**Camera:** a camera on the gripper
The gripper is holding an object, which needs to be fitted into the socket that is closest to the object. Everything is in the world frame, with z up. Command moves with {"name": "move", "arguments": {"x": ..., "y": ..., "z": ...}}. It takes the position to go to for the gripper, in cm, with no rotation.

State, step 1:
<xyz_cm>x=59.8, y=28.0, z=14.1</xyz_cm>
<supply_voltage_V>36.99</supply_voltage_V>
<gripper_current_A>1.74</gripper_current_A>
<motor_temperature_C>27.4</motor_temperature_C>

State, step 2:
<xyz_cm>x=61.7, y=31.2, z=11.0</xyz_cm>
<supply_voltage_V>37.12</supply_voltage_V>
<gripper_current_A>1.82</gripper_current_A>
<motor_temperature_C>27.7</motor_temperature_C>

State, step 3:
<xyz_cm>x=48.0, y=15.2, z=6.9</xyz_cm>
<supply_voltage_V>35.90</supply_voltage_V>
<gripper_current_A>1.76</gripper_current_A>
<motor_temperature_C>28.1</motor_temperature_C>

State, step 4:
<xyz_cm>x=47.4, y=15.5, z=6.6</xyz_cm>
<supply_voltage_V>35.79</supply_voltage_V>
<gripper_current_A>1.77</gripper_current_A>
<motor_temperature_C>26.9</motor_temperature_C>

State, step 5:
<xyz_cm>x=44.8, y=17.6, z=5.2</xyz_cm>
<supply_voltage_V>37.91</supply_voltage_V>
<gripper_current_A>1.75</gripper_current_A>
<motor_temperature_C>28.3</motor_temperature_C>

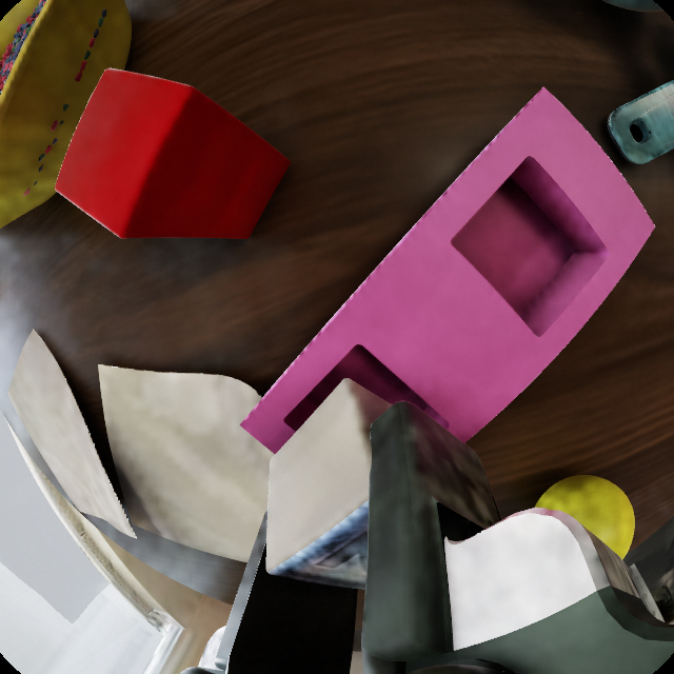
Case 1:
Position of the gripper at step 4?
x=47.4, y=15.5, z=6.6
